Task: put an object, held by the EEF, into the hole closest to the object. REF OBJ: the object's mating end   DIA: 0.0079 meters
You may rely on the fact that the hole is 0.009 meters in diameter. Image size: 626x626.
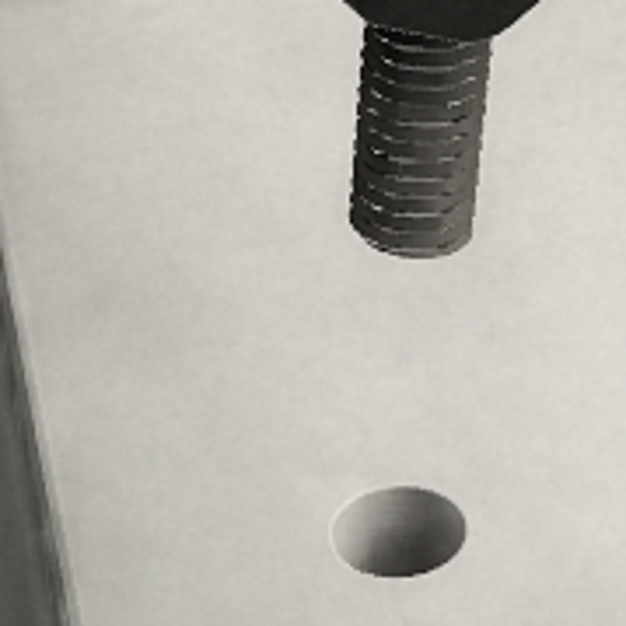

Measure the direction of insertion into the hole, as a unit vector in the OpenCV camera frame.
[0.03, 0.75, 0.66]
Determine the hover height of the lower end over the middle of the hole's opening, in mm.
24.6
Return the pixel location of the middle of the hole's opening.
(398, 530)
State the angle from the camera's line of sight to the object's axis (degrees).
58
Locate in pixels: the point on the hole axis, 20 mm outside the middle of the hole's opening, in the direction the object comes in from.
(383, 298)
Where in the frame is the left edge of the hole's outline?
(331, 534)
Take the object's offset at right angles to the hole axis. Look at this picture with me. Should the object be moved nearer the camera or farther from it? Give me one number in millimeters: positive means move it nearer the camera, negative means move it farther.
+1.2 mm
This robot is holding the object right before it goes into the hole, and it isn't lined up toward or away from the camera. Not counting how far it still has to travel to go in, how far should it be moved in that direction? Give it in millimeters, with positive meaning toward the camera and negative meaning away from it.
+1.2 mm
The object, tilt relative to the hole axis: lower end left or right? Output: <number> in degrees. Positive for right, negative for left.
-7
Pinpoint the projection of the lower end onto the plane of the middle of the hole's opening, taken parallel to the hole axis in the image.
(426, 516)
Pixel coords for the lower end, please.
(410, 227)
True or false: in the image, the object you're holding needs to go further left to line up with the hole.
True
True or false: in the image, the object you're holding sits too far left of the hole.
False
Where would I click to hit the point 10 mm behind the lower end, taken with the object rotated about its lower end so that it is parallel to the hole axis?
(403, 96)
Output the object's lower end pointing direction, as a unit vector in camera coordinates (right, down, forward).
[-0.09, 0.80, 0.59]
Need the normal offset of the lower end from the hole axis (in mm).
2.3
